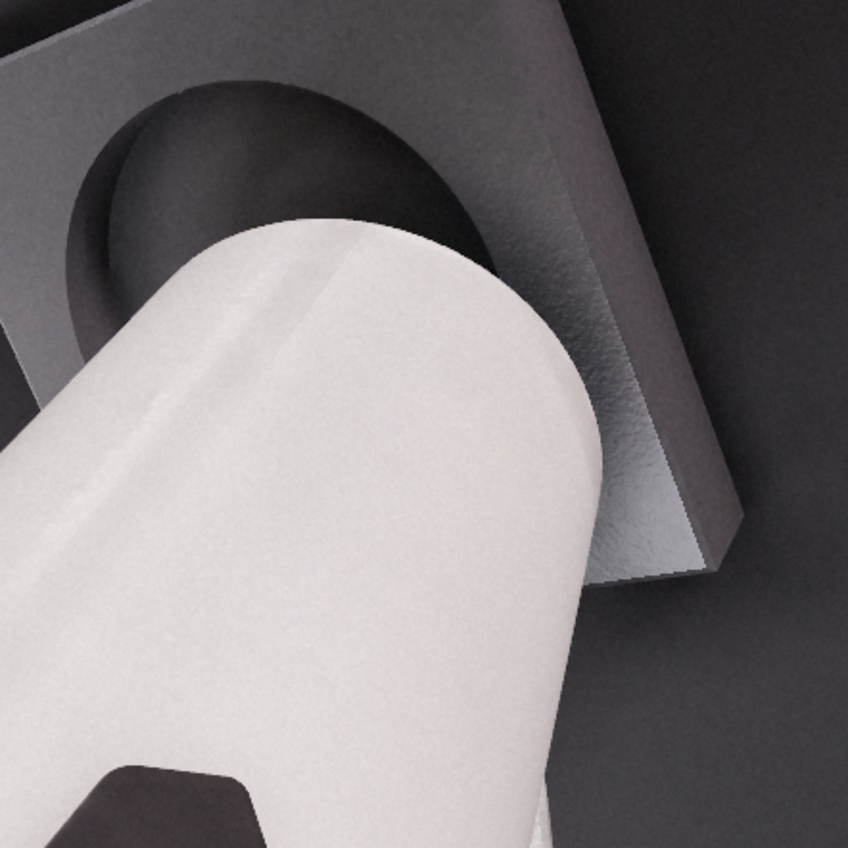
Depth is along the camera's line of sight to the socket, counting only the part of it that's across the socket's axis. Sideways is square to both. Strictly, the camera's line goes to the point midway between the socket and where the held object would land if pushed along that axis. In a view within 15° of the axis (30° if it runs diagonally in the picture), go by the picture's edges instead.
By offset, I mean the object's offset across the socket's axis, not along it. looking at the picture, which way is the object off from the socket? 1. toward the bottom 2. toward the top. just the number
1
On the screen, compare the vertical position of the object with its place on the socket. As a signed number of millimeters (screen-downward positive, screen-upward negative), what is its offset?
+19.9 mm
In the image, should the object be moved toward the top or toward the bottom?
Top
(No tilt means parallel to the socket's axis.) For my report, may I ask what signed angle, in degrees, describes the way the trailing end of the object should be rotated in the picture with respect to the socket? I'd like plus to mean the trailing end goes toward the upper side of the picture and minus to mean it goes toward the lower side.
+11°
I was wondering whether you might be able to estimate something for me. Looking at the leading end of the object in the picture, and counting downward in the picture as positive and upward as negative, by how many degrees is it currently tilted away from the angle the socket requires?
-11°
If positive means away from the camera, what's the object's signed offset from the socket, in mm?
-5.6 mm
